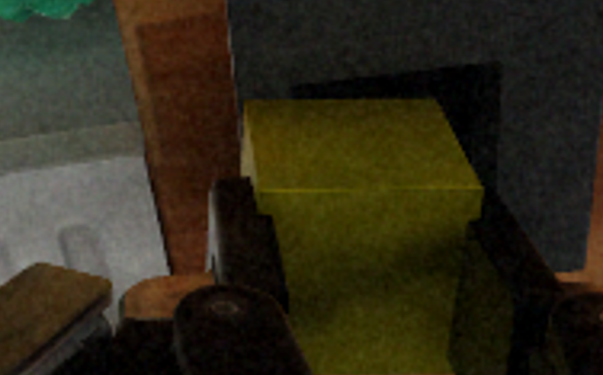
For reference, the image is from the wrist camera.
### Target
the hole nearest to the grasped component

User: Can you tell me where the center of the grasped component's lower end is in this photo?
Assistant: (333, 185)
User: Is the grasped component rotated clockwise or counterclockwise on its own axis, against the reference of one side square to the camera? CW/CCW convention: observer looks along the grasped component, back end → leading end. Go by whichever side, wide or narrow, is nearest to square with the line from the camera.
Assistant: Clockwise
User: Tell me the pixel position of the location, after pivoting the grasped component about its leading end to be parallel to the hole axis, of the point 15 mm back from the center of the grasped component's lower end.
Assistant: (347, 248)
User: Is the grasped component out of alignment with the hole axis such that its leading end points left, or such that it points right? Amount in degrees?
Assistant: 2° left
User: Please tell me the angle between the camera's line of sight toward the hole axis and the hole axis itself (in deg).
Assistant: 38
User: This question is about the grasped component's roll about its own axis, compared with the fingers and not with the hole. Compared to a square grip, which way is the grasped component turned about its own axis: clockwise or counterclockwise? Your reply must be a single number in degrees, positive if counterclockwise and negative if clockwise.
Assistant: 2
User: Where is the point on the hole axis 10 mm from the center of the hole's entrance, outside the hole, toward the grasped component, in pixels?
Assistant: (408, 199)
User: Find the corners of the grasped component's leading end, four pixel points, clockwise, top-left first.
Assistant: (243, 99), (436, 97), (417, 265), (238, 266)
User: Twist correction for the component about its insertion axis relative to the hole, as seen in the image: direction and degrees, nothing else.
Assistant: counterclockwise 7°
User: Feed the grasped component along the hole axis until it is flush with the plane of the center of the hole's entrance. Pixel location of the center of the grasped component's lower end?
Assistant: (331, 173)
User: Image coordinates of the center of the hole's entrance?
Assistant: (396, 159)
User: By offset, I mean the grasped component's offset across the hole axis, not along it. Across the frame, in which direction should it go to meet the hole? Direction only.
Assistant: right
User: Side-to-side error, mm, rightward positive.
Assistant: -10.3 mm
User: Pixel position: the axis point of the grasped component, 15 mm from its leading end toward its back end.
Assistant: (348, 235)
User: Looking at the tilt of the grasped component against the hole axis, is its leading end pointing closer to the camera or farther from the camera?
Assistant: Farther
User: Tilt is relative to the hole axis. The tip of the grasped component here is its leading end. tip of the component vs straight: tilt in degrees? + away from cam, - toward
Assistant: +9°
